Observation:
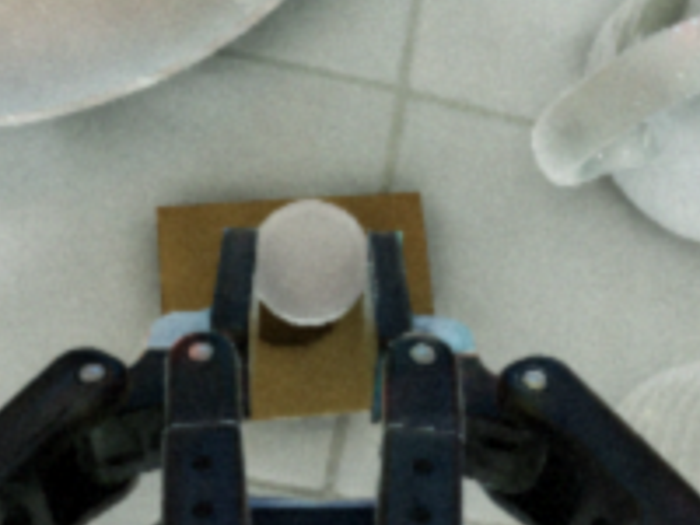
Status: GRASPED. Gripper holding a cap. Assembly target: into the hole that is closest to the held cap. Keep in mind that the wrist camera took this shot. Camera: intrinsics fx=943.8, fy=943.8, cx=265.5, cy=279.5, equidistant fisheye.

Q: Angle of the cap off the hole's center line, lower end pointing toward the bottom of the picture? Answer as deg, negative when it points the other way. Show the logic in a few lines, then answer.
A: Lower end at (309, 265)
10 mm back along its center line: (310, 261)
If it were straight, that would be at (314, 256)
The difference has a component of 4.9 px toward the bottom of the picture
At about 4.7 px/mm, that's 4.9 / 4.7 = 1.0 mm
Its tail end leans asin(1.0 / 10) = 6° that way, so its lower end points toward the top of the picture
Answer: -6
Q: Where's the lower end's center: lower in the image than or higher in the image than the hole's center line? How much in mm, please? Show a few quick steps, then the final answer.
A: Lower end at (309, 265), hole at (288, 285)
Gap along the axis ≈ 26.9 mm
Pushed straight in, it lands at (297, 287)
Its miss has a component of 2.0 px toward the bottom of the picture
Scale that way ≈ 3.99 px/mm
Offset = 2.0 / 3.99 = 0.5 mm
Answer: 0.5 mm lower
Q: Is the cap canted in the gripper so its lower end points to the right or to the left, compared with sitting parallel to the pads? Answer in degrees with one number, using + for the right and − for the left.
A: -1
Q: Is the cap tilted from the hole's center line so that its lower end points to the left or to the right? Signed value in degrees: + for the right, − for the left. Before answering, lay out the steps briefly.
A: Lower end at (309, 265)
10 mm back along its center line: (310, 261)
If it were straight, that would be at (314, 256)
The difference has a component of 4.0 px to the left
At about 4.77 px/mm, that's 4.0 / 4.77 = 0.8 mm
Its tail end leans asin(0.8 / 10) = 5° that way, so its lower end points to the right
Answer: 5
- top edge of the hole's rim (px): (287, 224)
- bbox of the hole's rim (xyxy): [226, 225, 349, 347]
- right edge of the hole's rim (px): (350, 286)
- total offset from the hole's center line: 2.3 mm
